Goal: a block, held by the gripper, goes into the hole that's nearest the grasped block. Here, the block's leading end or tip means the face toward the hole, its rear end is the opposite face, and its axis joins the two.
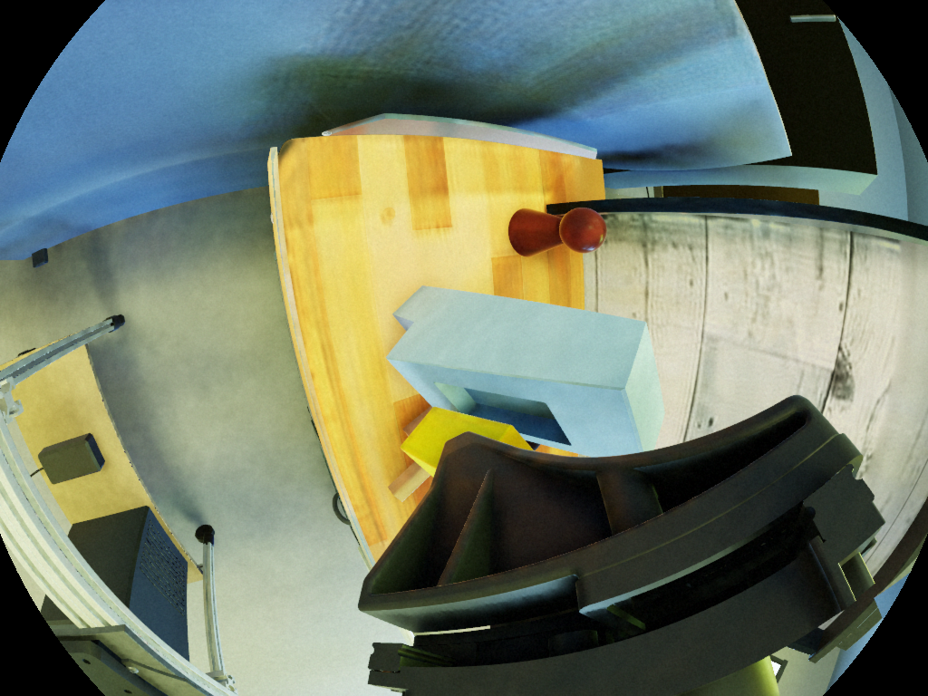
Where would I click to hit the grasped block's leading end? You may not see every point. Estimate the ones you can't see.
(485, 433)
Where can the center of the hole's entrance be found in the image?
(497, 412)
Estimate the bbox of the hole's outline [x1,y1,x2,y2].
[432, 381, 572, 446]
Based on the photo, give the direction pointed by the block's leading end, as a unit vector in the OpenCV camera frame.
[0.59, -0.69, 0.41]
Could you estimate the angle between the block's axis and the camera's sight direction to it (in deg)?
75°
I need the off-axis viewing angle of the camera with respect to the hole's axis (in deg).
70°
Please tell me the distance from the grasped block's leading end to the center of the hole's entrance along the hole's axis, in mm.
7.4 mm
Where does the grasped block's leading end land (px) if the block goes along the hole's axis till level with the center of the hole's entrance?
(493, 419)
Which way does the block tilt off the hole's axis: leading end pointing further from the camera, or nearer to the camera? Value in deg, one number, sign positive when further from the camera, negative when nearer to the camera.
-1
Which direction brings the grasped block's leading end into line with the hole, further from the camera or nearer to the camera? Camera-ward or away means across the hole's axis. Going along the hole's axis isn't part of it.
Nearer
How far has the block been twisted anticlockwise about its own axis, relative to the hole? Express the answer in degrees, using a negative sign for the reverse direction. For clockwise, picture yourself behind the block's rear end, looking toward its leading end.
10
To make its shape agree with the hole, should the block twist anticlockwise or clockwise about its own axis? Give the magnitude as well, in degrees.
Clockwise, 10°
